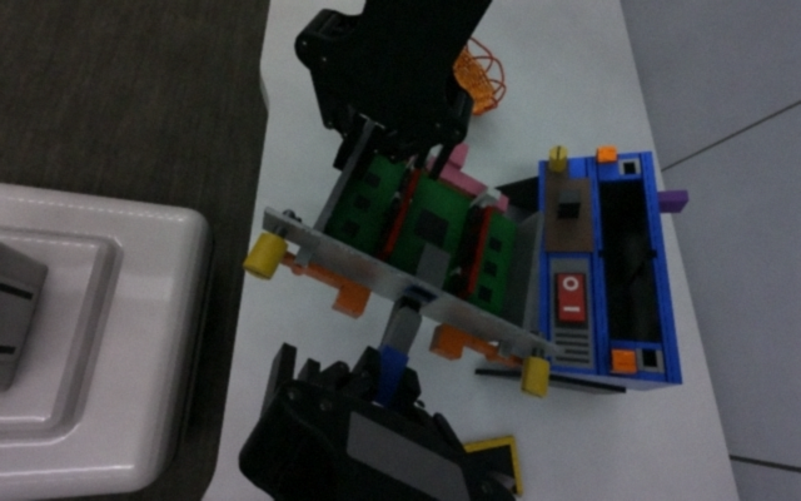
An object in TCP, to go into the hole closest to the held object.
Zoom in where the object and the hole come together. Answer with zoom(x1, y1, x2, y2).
zoom(330, 240, 470, 380)
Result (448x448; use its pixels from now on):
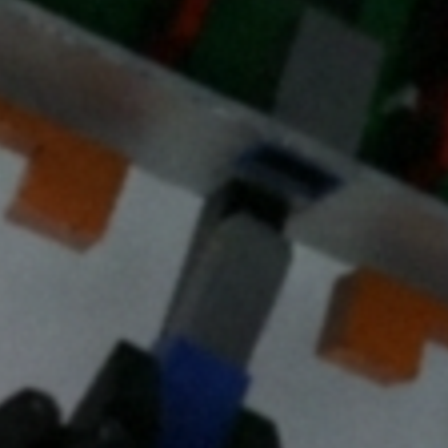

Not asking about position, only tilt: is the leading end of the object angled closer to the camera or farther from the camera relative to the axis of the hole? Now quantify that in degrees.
closer, 2.5 deg

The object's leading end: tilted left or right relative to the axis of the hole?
right

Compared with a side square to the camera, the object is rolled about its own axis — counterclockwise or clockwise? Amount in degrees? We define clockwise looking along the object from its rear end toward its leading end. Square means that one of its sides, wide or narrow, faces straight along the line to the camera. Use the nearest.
clockwise, 17.9 deg

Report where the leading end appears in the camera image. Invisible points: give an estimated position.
(259, 229)

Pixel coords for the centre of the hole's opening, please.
(289, 172)

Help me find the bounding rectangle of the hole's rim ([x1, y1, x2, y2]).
[245, 148, 335, 195]

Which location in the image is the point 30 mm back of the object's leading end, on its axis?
(184, 398)

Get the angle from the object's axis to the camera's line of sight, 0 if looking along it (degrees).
72.1 deg

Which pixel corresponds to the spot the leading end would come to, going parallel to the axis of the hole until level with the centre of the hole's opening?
(280, 164)

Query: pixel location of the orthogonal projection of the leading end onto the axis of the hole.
(269, 237)
